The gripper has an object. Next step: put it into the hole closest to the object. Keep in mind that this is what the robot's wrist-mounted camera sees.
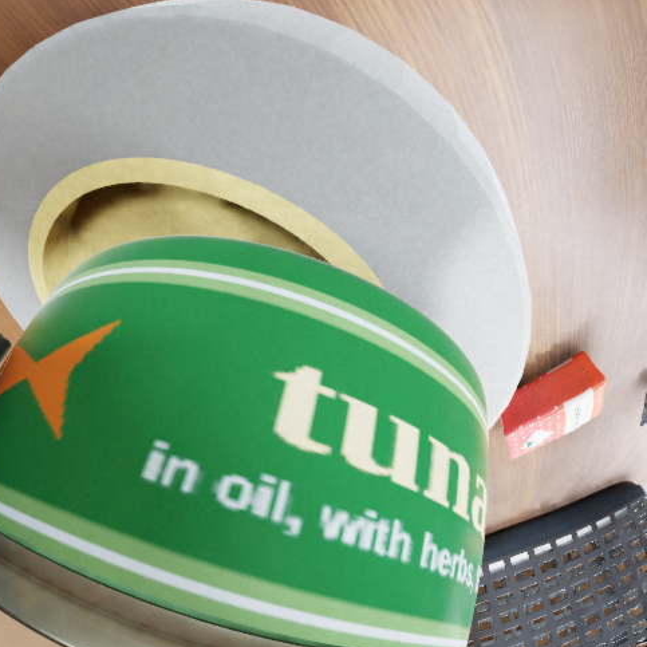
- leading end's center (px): (249, 409)
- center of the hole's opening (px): (192, 346)
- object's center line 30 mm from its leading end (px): (190, 588)
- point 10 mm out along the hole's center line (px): (171, 383)
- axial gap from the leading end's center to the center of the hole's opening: 15 mm
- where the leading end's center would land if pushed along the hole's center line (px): (277, 343)
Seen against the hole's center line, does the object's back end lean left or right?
right
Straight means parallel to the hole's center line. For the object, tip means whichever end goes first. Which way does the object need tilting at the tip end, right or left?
Right
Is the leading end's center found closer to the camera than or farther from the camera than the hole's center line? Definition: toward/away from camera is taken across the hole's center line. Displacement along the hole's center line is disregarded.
closer
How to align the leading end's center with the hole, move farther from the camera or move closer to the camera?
farther
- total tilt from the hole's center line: 5°
